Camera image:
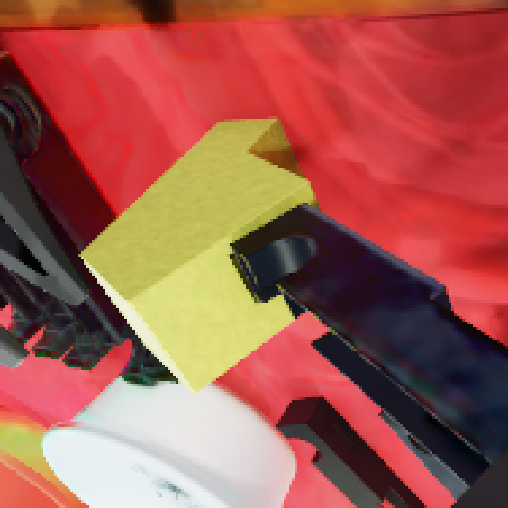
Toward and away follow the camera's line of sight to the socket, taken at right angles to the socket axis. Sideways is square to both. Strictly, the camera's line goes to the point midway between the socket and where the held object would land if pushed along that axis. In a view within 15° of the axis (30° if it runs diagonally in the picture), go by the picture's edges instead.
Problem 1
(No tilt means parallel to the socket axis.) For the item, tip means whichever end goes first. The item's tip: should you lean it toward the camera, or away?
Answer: toward
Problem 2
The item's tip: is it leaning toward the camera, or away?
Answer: away
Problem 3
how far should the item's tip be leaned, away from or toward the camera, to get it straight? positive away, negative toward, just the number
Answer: -4°
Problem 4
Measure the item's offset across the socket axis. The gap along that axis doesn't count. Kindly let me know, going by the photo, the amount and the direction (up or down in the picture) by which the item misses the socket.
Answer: Up, 2 mm
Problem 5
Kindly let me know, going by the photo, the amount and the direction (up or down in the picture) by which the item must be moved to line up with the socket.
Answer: Down, 2 mm
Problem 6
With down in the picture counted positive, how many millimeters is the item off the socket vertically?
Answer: -2 mm
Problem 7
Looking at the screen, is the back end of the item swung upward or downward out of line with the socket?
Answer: downward
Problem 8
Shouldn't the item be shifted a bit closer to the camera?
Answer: No
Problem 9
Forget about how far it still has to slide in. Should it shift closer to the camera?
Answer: No
